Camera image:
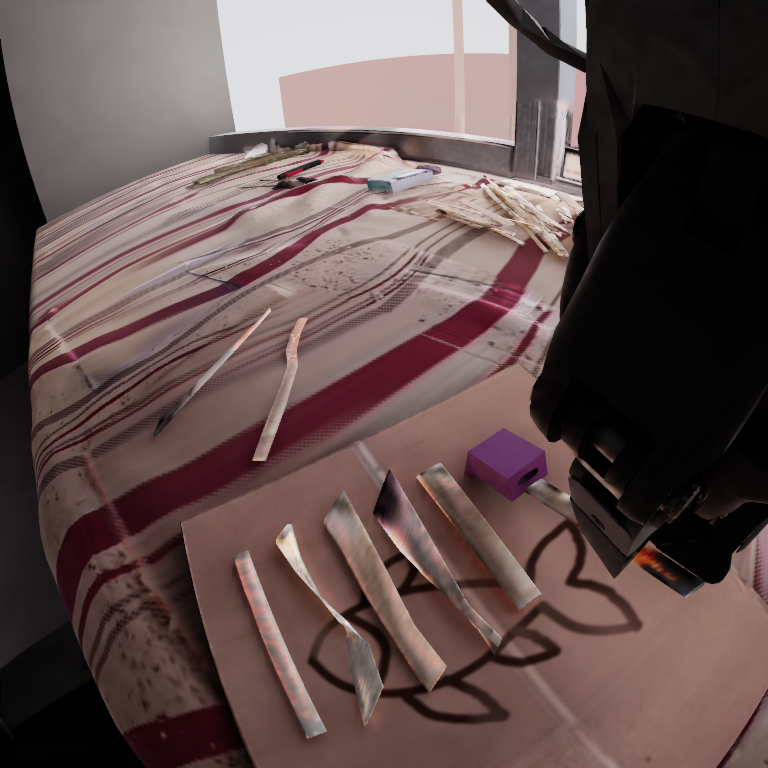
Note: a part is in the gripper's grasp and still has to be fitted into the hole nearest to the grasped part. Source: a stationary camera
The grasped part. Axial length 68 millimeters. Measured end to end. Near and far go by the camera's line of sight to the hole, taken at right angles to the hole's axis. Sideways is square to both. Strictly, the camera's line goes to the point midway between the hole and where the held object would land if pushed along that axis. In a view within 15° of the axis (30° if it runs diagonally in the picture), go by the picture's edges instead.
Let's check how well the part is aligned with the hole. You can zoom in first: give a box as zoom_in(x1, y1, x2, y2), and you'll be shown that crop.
zoom_in(490, 430, 590, 530)
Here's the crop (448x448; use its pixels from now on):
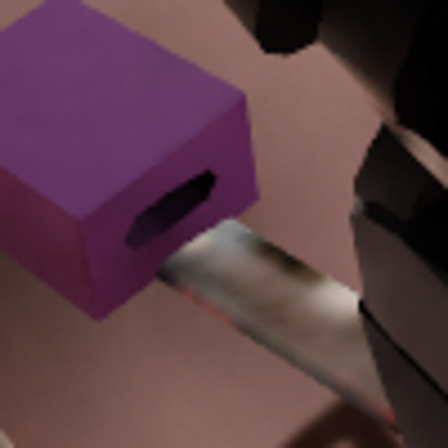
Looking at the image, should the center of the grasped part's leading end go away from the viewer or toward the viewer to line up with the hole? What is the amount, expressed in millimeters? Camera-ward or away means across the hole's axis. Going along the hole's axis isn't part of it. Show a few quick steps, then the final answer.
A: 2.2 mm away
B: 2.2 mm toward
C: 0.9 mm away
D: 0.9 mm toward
Leading end at x=194, y=247, hole at x=171, y=208
Gap along the axis ≈ 2.4 mm
Pushed straight in, it lands at x=174, y=234
Its miss has a component of 16.1 px away from the viewer
Scale that way ≈ 7.27 px/mm
Offset = 16.1 / 7.27 = 2.2 mm
=> B
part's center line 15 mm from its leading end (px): x=330, y=337
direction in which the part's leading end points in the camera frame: [-0.42, -0.27, 0.87]
